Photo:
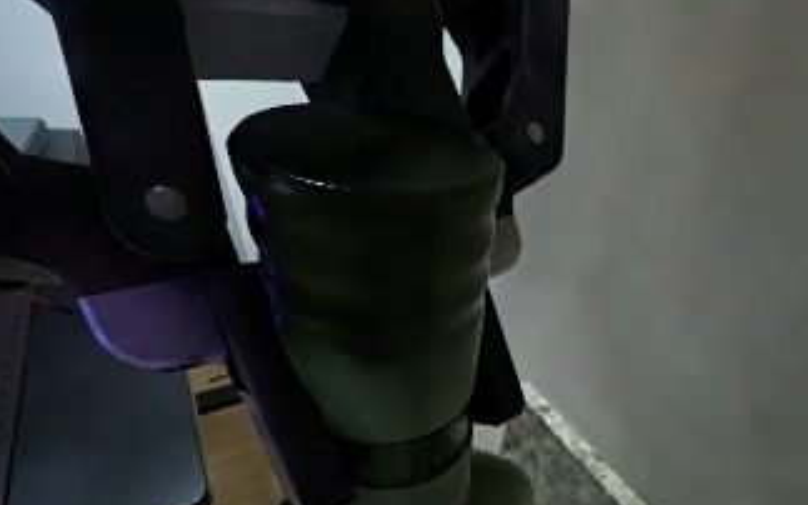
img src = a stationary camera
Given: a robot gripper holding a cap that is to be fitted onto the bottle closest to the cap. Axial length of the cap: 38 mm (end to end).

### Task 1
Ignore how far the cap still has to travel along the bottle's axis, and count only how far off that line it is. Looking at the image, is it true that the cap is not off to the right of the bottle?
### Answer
Yes

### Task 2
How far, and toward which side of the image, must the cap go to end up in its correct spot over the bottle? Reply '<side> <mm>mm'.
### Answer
right 1mm

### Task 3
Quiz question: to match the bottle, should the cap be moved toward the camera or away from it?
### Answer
Toward it

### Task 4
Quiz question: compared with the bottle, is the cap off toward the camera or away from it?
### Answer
Away from it
